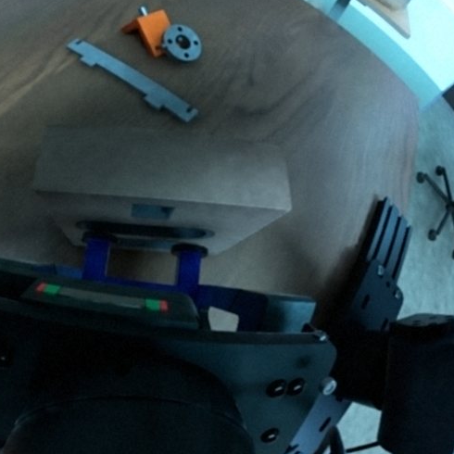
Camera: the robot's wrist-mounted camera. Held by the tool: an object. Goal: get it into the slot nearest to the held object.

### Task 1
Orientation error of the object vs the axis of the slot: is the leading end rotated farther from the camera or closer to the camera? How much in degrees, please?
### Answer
Farther, 0.4°
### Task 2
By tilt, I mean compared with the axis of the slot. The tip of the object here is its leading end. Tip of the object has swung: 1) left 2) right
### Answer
2
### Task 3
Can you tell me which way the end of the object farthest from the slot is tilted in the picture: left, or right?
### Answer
Left
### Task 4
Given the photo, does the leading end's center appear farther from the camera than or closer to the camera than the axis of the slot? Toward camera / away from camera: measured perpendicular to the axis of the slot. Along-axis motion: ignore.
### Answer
Closer
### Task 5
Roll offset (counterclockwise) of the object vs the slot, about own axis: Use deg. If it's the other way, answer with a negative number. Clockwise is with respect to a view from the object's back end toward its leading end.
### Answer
+0.2
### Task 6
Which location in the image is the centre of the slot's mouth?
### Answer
(145, 230)
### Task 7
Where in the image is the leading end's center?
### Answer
(145, 242)
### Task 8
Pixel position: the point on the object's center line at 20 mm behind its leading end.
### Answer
(141, 277)
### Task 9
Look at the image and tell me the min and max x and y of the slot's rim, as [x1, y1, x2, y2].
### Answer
[84, 222, 205, 238]
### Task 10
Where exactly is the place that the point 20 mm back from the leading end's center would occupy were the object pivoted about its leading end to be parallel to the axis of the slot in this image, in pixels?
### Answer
(143, 277)
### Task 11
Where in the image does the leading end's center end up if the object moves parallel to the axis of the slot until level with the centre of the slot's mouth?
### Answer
(146, 225)
